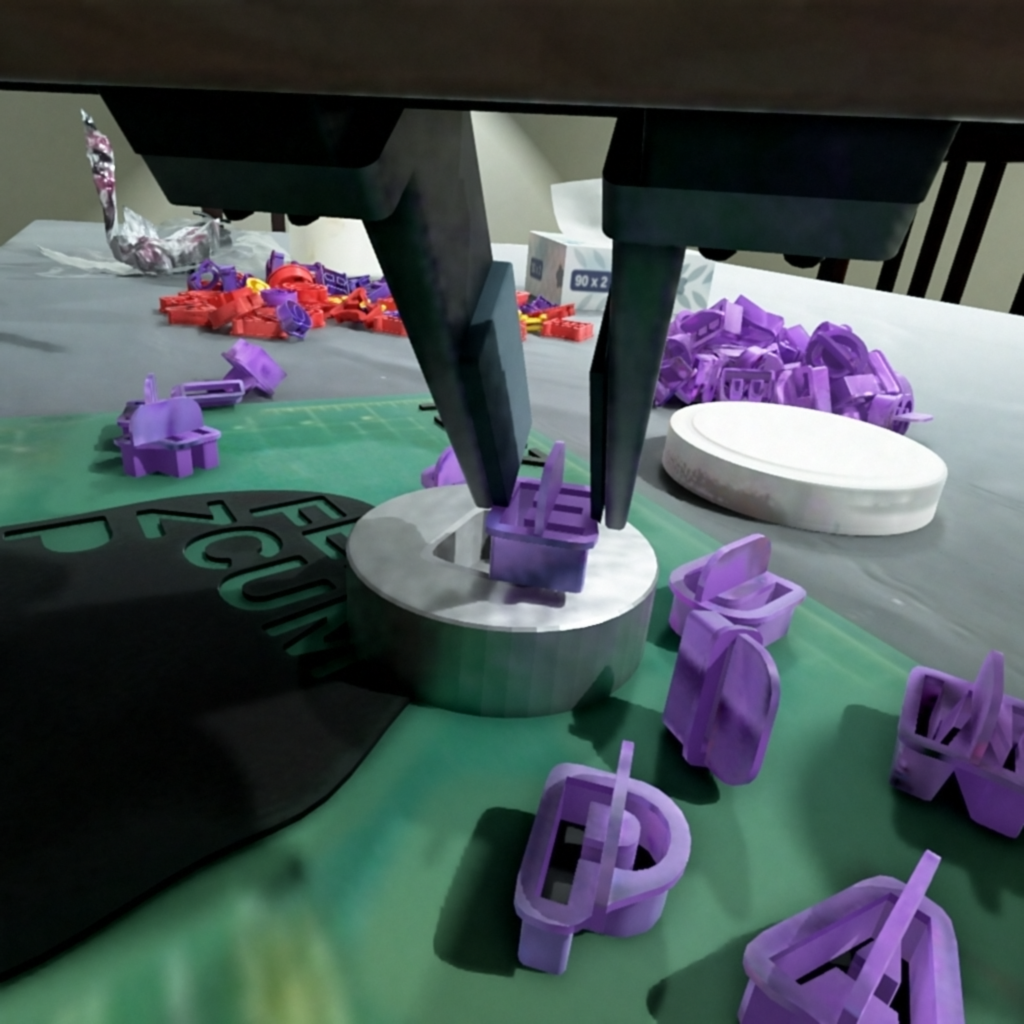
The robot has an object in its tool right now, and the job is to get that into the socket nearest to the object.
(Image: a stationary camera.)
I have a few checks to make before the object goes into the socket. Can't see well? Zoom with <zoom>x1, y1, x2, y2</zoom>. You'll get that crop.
<zoom>330, 380, 760, 810</zoom>
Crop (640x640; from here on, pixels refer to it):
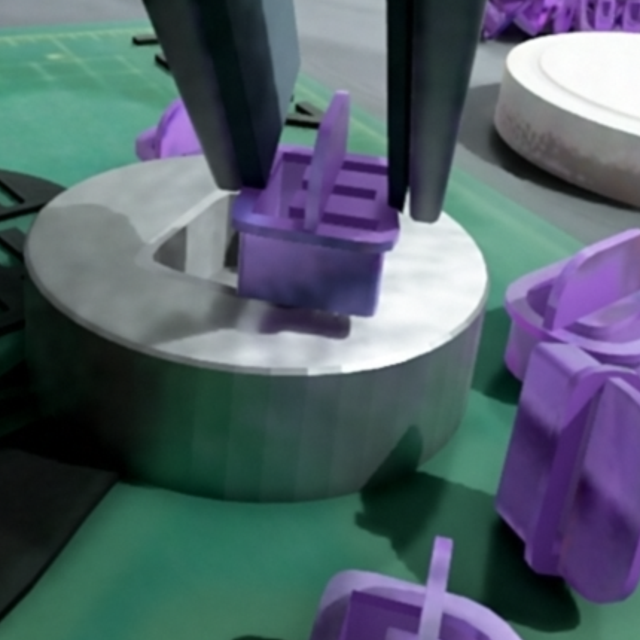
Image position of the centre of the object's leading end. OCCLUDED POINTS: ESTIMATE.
[319, 264]
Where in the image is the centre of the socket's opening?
[259, 240]
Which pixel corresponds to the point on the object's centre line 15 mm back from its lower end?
[328, 164]
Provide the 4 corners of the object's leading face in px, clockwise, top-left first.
[271, 218], [394, 236], [375, 319], [234, 296]
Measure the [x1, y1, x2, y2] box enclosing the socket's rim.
[141, 188, 364, 304]
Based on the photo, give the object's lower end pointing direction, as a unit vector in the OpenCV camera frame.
[-0.07, 0.90, 0.42]
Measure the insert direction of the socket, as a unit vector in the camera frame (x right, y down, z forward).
[-0.08, 0.91, 0.41]
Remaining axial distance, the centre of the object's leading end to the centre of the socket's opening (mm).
4 mm
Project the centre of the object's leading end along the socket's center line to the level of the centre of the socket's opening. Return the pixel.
[316, 288]
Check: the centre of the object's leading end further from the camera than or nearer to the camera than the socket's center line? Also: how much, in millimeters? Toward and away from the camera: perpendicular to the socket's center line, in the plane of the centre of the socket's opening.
13 mm nearer
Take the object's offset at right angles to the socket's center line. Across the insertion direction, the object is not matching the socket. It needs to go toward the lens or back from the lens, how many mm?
Back from the lens, 13 mm.
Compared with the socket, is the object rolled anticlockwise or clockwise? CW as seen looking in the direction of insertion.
anticlockwise
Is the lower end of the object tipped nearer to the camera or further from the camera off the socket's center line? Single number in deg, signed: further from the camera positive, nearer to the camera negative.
1
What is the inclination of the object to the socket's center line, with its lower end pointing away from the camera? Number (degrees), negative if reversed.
1
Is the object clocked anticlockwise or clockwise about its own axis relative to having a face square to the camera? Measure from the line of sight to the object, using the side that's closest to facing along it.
clockwise
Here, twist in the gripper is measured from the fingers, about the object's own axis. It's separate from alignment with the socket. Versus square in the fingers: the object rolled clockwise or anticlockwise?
anticlockwise
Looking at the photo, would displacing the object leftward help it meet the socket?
Yes
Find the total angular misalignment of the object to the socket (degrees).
1
